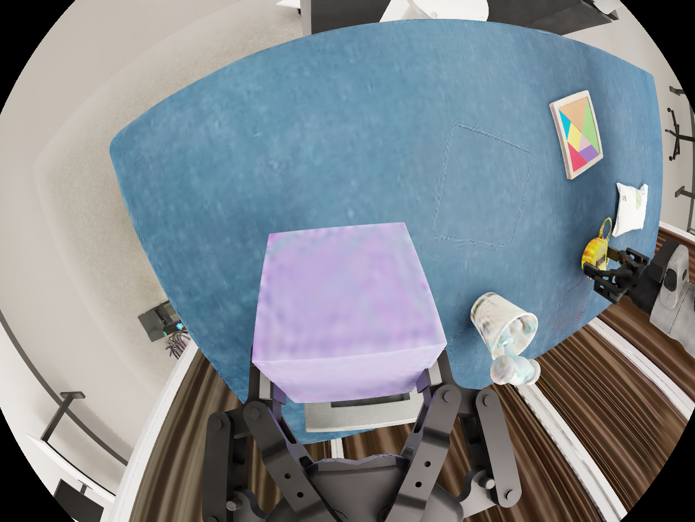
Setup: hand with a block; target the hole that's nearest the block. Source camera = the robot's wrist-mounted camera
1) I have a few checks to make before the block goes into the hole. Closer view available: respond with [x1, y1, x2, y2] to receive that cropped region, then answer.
[190, 200, 460, 470]
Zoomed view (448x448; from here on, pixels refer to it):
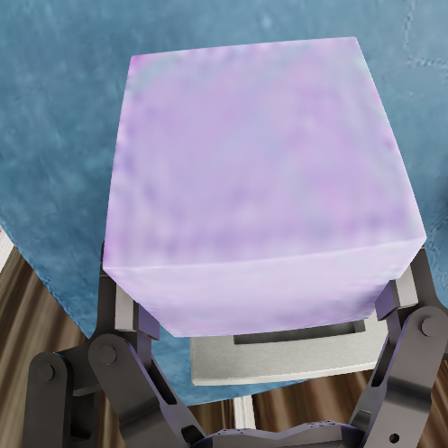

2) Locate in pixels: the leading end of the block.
[263, 247]

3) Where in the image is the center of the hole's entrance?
[294, 280]

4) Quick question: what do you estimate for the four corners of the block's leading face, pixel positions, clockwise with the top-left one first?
[176, 180], [337, 165], [369, 319], [174, 337]

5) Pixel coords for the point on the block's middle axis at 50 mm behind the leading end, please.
[256, 180]

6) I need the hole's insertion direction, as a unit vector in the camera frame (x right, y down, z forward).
[-0.08, 0.67, 0.73]

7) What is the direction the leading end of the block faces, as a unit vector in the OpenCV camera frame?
[0.05, 0.67, 0.74]

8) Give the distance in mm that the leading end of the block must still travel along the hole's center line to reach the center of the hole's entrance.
79.2 mm

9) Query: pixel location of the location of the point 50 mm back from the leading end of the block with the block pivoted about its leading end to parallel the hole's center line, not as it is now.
[278, 179]

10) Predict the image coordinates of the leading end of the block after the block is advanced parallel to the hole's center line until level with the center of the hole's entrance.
[250, 302]

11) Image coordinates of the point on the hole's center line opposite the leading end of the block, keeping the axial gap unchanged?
[323, 218]

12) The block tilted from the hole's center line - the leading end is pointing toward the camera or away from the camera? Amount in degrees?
Away, 3°

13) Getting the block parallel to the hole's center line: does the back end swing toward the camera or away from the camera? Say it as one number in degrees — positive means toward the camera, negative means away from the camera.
-3

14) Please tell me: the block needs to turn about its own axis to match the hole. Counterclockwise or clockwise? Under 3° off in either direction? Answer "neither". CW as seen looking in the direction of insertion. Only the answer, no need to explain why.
neither

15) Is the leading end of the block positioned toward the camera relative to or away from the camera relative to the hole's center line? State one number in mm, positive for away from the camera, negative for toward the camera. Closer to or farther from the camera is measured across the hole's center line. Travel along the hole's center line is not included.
-20.8

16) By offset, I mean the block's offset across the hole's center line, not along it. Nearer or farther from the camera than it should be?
nearer

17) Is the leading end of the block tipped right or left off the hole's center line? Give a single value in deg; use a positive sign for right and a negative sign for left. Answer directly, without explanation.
7
